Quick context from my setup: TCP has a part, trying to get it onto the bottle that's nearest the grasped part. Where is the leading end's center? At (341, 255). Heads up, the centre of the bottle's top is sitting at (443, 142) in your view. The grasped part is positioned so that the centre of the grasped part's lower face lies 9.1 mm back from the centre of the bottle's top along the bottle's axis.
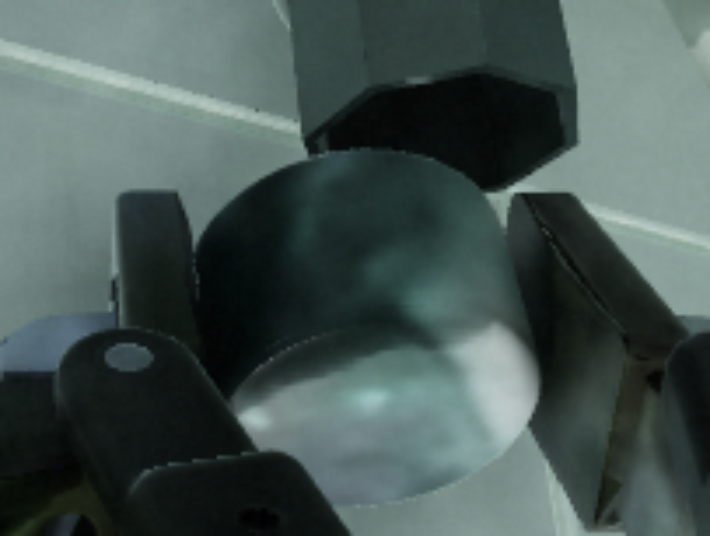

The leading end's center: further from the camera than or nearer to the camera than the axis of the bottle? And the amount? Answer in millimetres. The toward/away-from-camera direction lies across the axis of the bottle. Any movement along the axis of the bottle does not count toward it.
6.8 mm further

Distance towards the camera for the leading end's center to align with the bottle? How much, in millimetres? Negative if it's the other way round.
6.8

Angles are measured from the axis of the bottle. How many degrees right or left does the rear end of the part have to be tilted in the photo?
4° left.

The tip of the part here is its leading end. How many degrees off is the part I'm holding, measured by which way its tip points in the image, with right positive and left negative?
-4°

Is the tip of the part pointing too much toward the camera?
No

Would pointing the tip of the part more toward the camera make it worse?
No

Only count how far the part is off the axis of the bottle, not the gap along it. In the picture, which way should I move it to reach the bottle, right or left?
right

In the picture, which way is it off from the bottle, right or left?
left

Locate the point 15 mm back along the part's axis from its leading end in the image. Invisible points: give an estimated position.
(361, 358)

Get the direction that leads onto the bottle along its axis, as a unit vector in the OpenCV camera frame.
[-0.02, -0.91, 0.42]

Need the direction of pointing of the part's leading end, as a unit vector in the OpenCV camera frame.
[-0.01, -0.75, 0.66]

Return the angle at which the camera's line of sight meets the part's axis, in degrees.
49

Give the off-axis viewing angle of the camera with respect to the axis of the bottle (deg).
62

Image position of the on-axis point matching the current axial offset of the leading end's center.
(454, 214)

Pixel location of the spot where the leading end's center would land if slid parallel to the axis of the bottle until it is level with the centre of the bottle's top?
(333, 186)

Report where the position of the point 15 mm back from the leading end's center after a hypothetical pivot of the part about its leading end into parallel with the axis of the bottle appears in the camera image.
(355, 377)
